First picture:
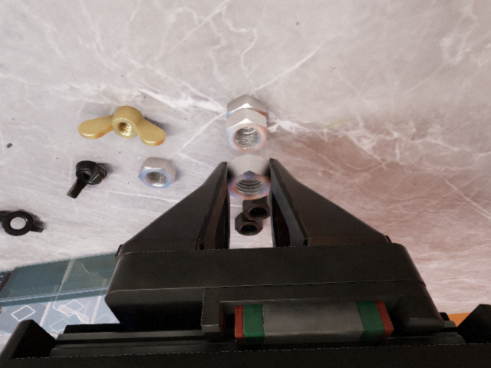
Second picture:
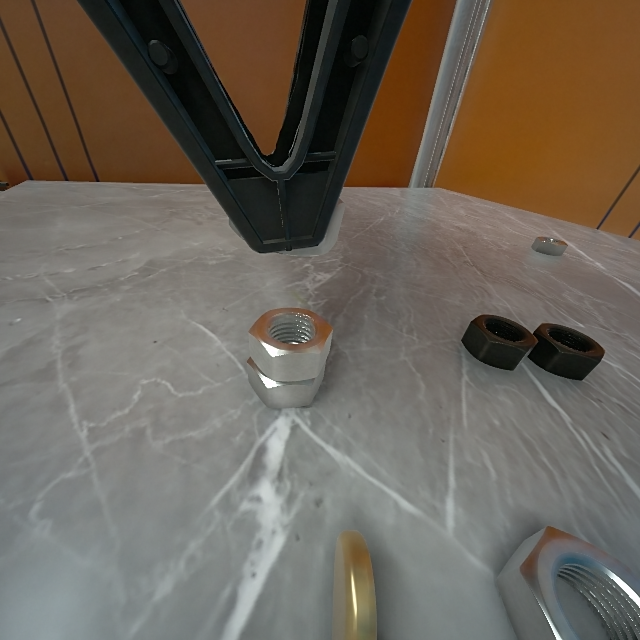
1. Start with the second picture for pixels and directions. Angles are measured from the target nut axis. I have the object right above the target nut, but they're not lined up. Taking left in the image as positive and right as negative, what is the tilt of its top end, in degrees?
-7°

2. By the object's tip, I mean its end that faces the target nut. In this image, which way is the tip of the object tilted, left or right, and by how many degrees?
Left, 7 degrees

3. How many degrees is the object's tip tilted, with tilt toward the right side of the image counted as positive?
-7°

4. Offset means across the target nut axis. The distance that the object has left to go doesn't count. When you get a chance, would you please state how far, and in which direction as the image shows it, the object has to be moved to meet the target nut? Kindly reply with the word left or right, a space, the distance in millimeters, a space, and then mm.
right 2.6 mm

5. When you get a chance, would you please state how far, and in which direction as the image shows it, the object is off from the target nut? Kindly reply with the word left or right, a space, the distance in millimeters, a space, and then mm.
left 2.6 mm
